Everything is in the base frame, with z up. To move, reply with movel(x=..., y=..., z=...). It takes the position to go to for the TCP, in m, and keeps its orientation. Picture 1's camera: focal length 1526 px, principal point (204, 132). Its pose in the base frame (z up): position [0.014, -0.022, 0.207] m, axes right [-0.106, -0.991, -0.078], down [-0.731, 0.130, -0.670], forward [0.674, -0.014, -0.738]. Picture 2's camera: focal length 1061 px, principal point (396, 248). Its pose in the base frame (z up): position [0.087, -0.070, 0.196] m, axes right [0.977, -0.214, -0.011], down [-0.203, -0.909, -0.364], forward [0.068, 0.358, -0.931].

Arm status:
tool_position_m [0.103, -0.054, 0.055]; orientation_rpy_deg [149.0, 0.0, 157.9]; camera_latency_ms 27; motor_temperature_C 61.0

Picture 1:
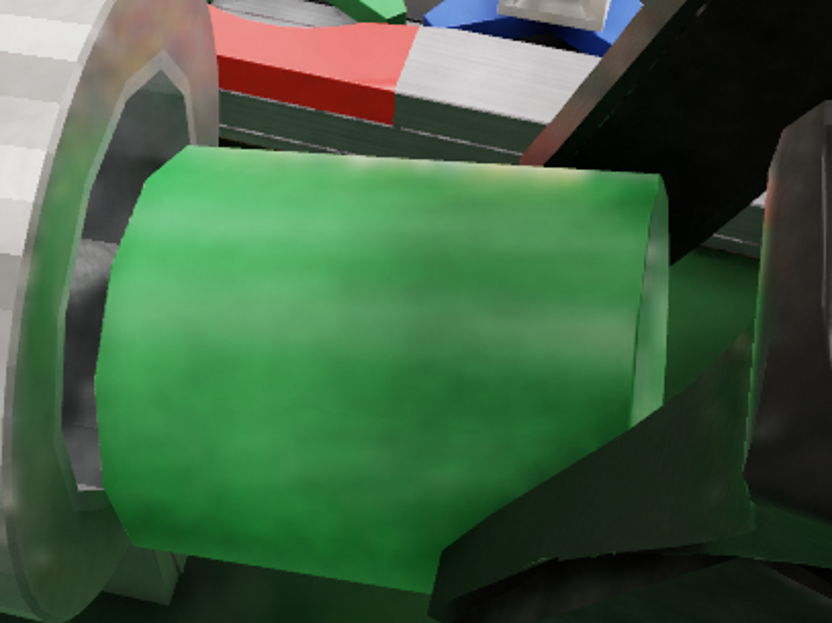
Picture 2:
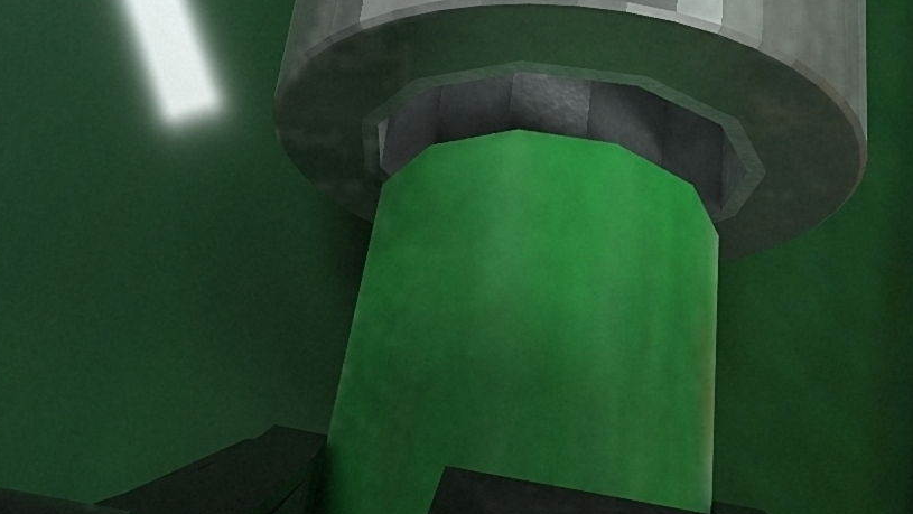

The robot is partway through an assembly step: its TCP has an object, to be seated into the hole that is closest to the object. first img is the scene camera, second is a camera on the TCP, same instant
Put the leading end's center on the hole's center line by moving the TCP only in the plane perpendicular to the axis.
movel(x=0.103, y=-0.054, z=0.067)

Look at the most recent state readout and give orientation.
[149.0, 0.0, 157.9]
